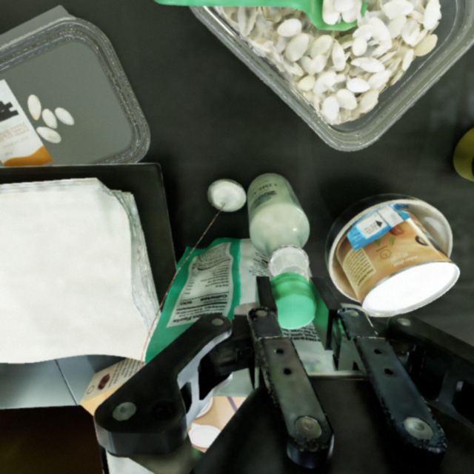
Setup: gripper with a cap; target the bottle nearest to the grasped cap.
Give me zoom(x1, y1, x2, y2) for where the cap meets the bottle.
zoom(240, 230, 340, 330)
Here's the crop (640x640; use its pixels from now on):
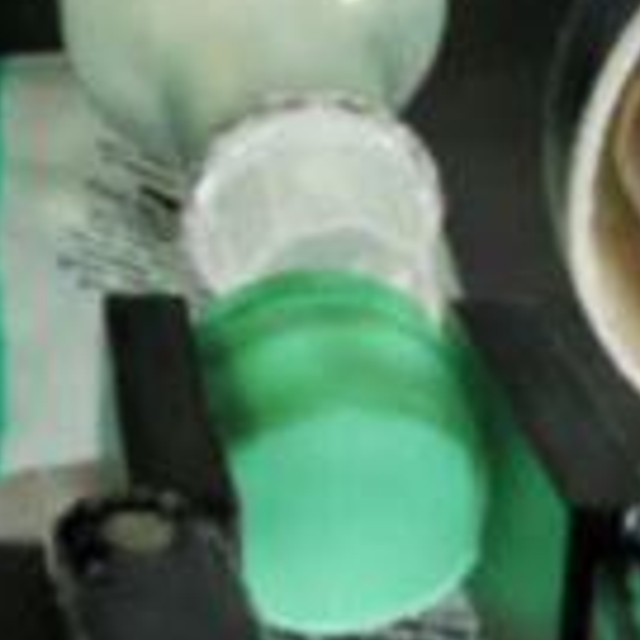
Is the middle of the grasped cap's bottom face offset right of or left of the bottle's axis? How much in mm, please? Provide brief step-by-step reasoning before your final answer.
Leading end at (306, 384), bottle at (335, 307)
Gap along the axis ≈ 13.6 mm
Pushed straight on, it lands at (286, 297)
Its miss has a component of 45.2 px left
Scale that way ≈ 10.65 px/mm
Offset = 45.2 / 10.65 = 4.2 mm
Final answer: left, 4.2 mm
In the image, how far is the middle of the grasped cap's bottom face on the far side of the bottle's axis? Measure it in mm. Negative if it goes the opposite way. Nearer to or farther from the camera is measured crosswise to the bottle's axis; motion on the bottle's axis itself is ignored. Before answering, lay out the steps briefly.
Leading end at (306, 384), bottle at (335, 307)
Gap along the axis ≈ 13.6 mm
Pushed straight on, it lands at (286, 297)
Its miss has a component of 21.0 px toward the camera
Scale that way ≈ 8.76 px/mm
Offset = 21.0 / 8.76 = 2.4 mm
Final answer: -2.4
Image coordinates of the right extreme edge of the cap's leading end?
(446, 351)
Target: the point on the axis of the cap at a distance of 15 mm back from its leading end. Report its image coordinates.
(334, 498)
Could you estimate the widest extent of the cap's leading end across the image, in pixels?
285 px
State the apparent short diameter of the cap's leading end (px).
224 px
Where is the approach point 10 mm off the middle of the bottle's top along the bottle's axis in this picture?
(352, 370)
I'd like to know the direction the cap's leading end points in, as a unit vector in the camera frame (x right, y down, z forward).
[-0.01, -0.47, 0.88]
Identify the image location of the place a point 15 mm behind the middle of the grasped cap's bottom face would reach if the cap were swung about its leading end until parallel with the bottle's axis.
(332, 494)
